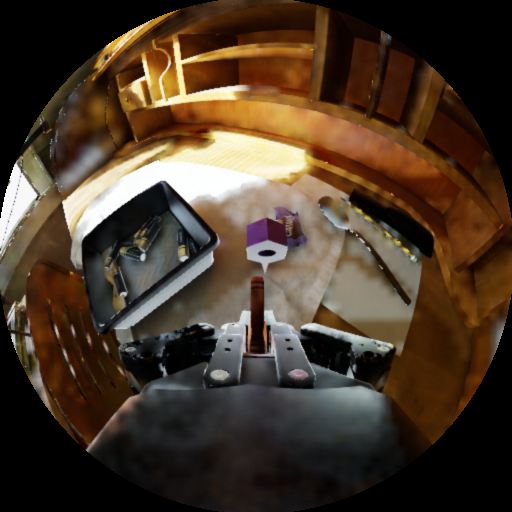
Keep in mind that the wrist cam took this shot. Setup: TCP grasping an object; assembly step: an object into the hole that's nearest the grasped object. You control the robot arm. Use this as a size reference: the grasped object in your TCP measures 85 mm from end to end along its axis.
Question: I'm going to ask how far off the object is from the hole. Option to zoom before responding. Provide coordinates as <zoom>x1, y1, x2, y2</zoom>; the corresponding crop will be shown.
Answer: <zoom>200, 230, 300, 330</zoom>
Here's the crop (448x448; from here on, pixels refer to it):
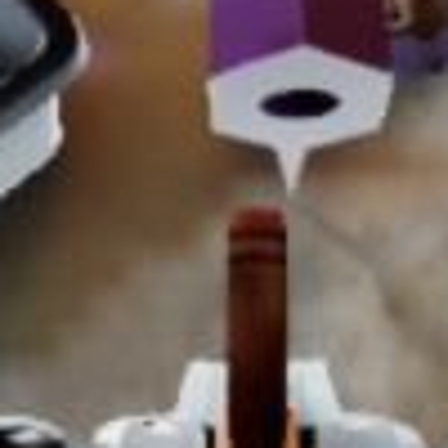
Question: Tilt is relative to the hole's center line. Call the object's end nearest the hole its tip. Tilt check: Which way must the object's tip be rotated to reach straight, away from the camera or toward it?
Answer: The tip must be rotated 4° away from the camera.
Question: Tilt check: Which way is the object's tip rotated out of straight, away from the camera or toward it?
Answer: The tip is rotated 4° toward the camera.
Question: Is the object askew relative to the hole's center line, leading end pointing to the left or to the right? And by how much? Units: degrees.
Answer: 1 degree right
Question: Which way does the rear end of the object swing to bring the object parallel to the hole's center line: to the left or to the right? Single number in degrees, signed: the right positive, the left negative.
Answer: 1
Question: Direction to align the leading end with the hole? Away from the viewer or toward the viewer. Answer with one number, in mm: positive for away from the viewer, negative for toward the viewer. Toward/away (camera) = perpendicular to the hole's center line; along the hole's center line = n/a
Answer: -7.7
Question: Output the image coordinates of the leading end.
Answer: (256, 212)
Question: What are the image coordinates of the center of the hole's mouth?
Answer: (299, 104)
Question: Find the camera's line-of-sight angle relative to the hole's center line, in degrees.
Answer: 58
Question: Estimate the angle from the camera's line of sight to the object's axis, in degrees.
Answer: 70
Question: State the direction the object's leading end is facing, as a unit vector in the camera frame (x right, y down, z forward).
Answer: [0.00, -0.89, 0.46]
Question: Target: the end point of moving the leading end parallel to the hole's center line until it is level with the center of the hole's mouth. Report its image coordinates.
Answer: (254, 124)
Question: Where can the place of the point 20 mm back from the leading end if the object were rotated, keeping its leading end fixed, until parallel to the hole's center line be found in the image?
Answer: (258, 302)
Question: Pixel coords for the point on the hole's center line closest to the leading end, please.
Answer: (305, 195)
